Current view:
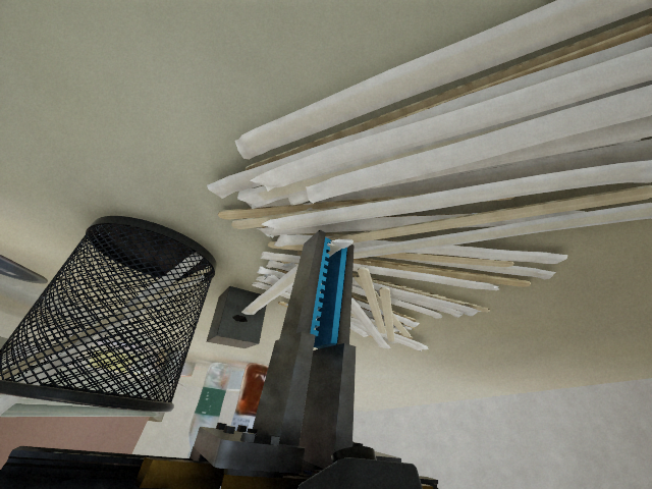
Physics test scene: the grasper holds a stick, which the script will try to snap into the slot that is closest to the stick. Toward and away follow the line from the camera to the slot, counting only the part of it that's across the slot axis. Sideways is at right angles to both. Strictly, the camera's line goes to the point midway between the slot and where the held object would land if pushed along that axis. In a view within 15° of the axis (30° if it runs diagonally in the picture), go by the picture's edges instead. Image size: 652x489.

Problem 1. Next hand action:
Tilt the stick's tail end 2.1° toward the bottom of the picture, pivoting on its leading end. Move the stick 1 mm toward the bottom of the picture and 7 mm nearer to the camera. Then push it straight in.
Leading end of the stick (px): (247, 313)
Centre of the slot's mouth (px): (240, 318)
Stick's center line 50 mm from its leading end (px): (268, 297)
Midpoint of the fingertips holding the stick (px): (328, 245)
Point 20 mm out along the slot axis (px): (247, 314)
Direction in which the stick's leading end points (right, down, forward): [-0.51, 0.41, 0.75]
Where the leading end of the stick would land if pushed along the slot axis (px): (246, 313)
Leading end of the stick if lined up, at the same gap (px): (240, 318)
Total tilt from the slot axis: 2.1°
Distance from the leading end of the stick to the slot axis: 7 mm
